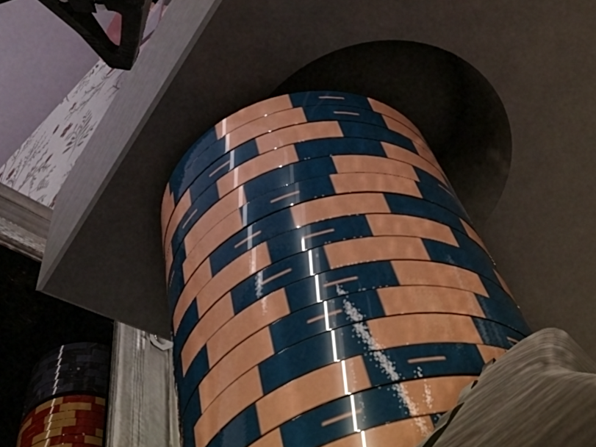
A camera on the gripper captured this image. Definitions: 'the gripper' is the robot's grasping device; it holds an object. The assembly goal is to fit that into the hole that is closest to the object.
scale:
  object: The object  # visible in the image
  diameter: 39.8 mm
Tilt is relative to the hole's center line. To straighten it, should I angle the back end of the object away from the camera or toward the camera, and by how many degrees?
Toward the camera, 8 degrees

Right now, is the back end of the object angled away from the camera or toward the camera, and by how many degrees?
Away from the camera, 8 degrees

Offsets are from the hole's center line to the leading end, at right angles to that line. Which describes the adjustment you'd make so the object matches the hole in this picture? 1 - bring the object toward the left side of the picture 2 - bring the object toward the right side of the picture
2

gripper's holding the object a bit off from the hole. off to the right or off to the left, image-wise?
to the left
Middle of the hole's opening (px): [376, 174]
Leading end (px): [302, 209]
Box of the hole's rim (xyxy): [234, 39, 511, 286]
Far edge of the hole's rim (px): [411, 276]
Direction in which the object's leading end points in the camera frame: [-0.19, -0.61, 0.77]
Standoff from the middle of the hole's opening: 3.3 mm
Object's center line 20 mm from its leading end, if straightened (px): [328, 299]
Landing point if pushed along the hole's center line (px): [299, 197]
